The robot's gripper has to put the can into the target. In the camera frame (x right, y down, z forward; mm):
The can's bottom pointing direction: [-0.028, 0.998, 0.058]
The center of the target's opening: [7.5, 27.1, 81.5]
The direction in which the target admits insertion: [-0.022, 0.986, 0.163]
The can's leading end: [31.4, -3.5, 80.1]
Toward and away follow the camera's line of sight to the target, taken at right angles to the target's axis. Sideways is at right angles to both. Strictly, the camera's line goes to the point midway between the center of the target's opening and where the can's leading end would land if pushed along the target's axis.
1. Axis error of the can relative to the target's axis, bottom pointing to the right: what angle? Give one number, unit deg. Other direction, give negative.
1.1
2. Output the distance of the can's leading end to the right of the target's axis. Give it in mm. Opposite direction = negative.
22
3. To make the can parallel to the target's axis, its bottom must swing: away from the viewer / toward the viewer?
Away
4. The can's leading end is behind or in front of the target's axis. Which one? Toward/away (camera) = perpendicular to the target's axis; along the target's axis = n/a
Behind
